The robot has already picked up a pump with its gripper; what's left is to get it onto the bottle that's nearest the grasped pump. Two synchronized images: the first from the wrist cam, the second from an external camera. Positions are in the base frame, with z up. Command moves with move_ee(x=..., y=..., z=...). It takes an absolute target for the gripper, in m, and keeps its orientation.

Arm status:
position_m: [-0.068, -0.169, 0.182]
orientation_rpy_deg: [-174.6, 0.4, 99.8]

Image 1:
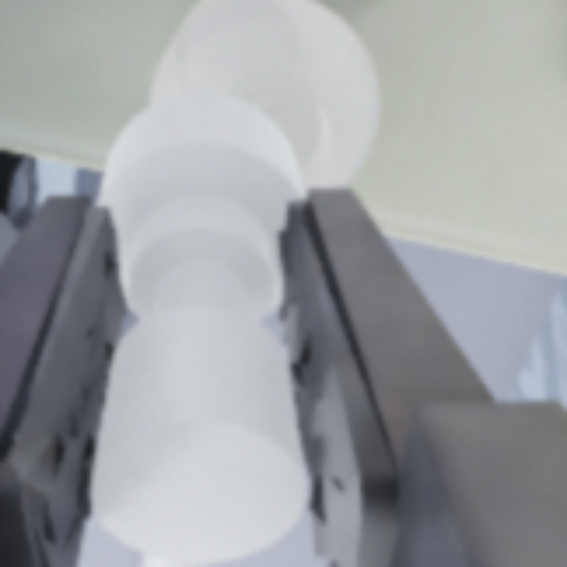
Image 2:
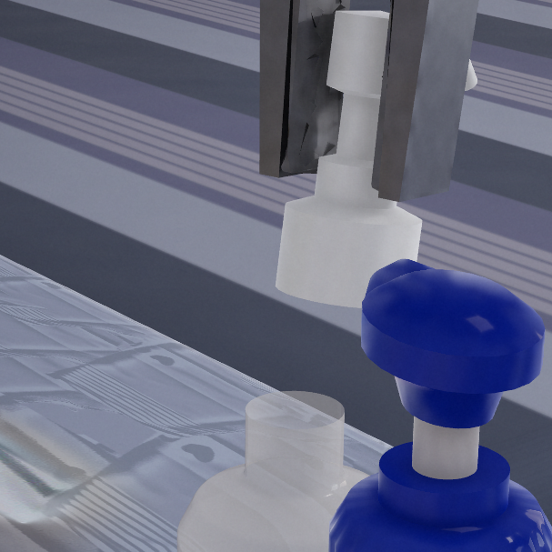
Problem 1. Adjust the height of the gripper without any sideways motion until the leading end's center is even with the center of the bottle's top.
move_ee(x=-0.068, y=-0.169, z=0.143)
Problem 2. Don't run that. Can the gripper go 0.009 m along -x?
move_ee(x=-0.077, y=-0.169, z=0.182)
